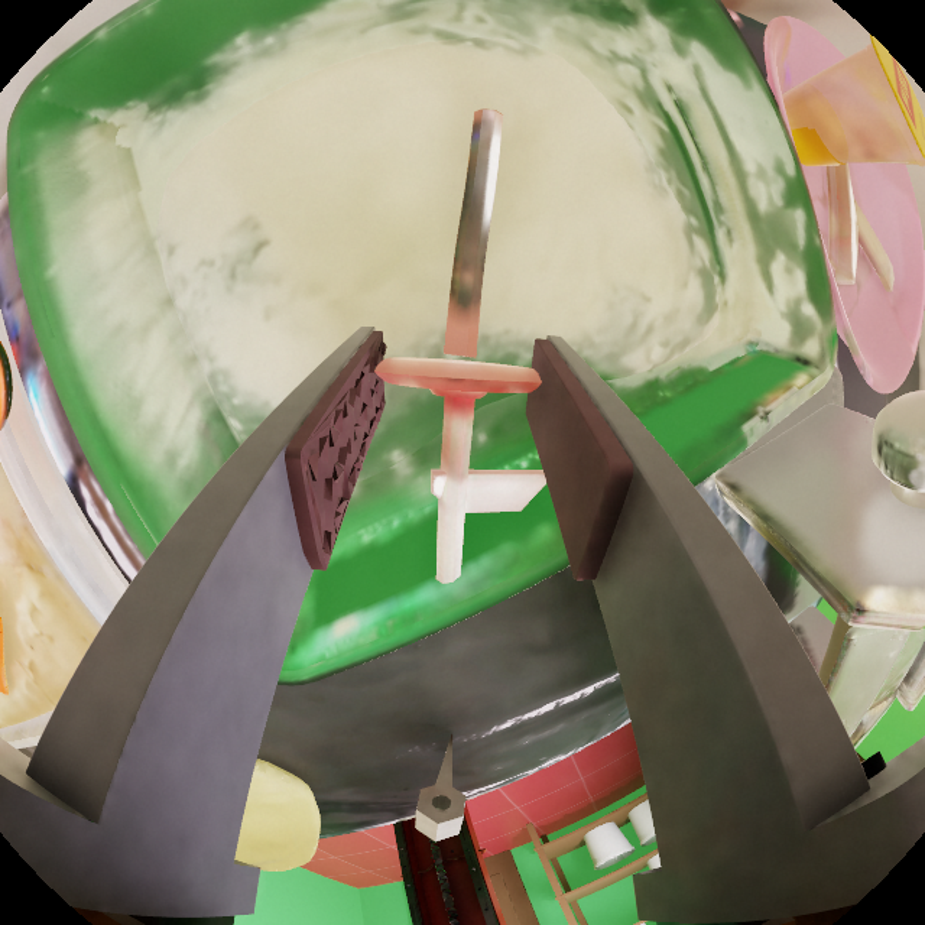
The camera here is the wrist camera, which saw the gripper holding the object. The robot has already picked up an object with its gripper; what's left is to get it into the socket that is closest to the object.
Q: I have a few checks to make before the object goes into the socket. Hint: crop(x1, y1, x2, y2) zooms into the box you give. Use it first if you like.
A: crop(180, 435, 670, 925)
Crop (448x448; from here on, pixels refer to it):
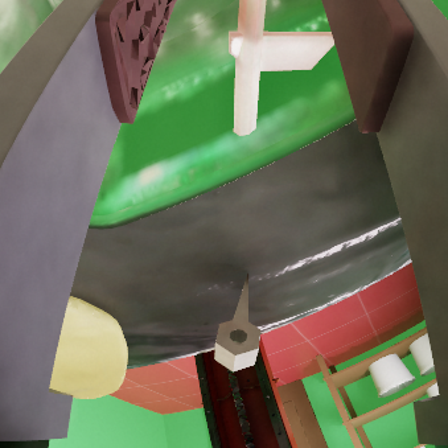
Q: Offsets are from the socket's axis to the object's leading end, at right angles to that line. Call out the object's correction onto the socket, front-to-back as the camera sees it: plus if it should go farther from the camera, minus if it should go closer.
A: -4.7 mm
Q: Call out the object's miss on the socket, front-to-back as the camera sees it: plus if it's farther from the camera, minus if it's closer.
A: +4.7 mm
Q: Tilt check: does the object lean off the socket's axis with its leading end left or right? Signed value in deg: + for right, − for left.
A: 1
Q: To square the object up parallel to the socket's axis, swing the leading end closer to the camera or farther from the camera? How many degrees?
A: 1 degree closer
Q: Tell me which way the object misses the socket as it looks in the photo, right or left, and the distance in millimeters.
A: Left, 5.9 millimeters
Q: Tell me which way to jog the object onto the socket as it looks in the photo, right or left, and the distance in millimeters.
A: Right, 5.9 millimeters
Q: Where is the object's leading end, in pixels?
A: (244, 131)
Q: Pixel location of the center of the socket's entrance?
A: (238, 336)
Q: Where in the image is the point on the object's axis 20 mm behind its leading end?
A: (249, 68)
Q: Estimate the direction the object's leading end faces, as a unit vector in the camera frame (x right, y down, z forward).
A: [-0.08, 0.96, 0.28]
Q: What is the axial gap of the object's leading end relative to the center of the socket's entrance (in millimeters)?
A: 117.6
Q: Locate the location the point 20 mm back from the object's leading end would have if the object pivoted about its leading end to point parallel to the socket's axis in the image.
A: (250, 68)
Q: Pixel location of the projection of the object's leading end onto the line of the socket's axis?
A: (264, 142)
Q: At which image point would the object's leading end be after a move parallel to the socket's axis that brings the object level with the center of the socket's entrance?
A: (226, 326)
